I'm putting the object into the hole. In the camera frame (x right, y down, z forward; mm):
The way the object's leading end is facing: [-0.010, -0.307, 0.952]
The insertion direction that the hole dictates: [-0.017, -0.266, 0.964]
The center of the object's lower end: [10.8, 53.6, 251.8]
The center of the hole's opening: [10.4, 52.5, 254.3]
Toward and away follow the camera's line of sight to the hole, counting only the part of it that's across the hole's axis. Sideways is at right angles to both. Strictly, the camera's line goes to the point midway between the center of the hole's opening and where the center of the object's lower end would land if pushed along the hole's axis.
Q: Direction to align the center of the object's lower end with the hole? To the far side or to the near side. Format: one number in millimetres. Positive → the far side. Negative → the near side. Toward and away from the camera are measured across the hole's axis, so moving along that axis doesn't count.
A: -0.4
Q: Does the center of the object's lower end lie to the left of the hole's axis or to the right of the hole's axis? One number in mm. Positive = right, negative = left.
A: 0.3
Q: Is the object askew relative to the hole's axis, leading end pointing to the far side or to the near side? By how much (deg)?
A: 2° to the near side
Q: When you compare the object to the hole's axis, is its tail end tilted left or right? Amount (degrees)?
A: 1° left
